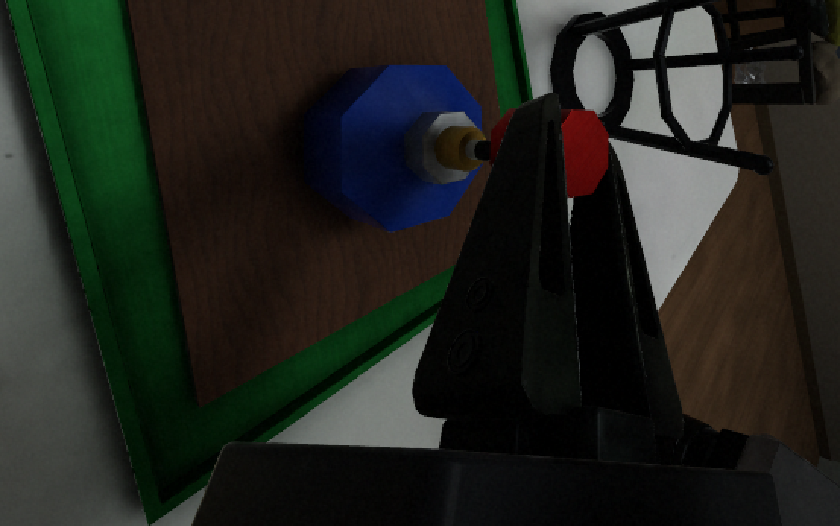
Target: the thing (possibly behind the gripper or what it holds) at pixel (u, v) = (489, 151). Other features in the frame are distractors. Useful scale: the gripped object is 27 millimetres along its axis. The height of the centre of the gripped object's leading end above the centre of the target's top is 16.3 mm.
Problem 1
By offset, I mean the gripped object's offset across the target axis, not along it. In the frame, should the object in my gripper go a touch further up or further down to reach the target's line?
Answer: down
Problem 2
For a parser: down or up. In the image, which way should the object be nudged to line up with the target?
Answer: down
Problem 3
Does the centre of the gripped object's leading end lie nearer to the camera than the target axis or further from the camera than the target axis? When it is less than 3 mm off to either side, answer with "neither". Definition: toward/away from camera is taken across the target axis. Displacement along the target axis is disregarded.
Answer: neither
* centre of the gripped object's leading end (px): [519, 146]
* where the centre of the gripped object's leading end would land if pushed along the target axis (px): [486, 143]
